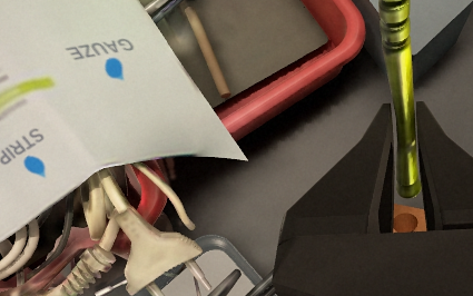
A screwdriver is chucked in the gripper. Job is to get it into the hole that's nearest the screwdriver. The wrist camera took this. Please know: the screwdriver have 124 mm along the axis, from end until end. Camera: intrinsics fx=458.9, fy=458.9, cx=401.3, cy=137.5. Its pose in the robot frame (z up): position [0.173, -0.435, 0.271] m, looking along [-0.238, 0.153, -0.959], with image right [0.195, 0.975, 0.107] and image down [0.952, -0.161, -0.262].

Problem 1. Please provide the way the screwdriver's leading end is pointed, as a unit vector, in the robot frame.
[0.54, 0.05, -0.84]
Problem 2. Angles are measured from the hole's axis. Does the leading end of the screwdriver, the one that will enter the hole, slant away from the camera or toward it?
away
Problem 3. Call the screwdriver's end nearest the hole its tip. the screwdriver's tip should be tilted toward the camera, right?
yes
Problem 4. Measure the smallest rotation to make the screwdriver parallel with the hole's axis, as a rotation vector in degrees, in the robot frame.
[-1, -6, -1]
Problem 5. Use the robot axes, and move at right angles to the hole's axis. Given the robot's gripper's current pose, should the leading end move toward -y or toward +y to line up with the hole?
-y
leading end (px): (408, 190)
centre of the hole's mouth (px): (404, 222)
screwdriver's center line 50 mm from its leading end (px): (400, 95)
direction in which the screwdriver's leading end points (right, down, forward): [0.06, 0.73, 0.68]
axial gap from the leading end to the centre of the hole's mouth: 2.17 cm
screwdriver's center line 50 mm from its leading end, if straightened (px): (400, 86)
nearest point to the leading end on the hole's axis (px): (401, 187)
